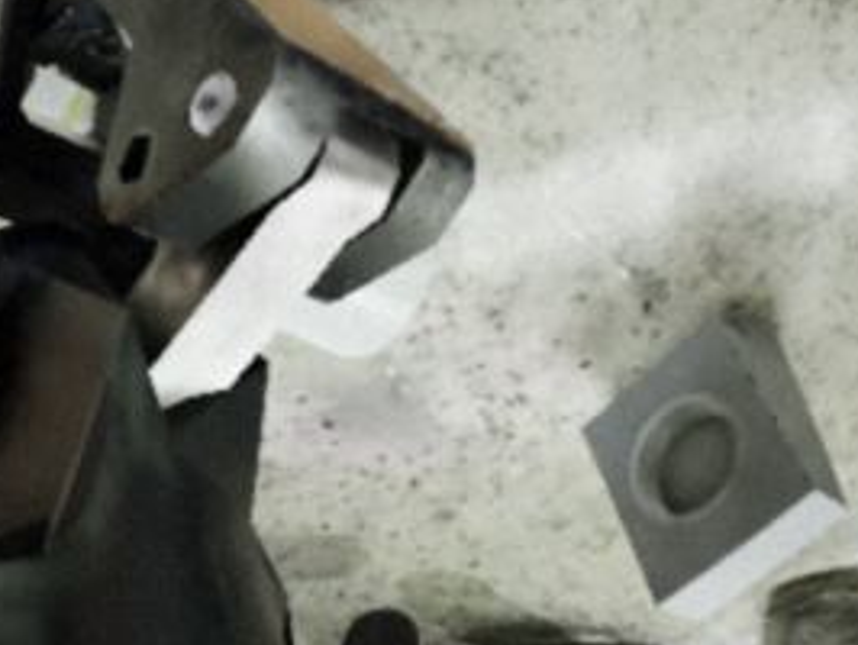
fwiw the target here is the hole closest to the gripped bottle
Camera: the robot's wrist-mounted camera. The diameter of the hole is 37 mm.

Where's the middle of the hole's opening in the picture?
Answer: (685, 457)

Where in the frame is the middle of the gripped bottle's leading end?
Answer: (378, 287)

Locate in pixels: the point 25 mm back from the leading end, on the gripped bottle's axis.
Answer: (294, 240)

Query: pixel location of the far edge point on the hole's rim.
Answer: (646, 436)

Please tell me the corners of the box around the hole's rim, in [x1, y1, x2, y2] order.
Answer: [636, 401, 736, 514]

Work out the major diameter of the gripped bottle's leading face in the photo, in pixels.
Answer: 154 px

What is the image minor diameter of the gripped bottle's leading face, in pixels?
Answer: 93 px

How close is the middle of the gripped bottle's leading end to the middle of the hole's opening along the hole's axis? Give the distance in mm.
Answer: 160.9 mm

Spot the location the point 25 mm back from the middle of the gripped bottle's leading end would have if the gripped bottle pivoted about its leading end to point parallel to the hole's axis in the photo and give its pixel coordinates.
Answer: (295, 240)

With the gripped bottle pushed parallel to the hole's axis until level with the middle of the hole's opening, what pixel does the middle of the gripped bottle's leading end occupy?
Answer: (718, 476)

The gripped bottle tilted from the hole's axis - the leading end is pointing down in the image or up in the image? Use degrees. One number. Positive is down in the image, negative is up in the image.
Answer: 0

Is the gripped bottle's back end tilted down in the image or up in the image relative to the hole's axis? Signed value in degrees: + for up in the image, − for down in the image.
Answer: 0

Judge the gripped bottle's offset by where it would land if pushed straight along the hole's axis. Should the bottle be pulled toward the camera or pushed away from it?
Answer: pushed

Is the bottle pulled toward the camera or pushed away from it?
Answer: pulled
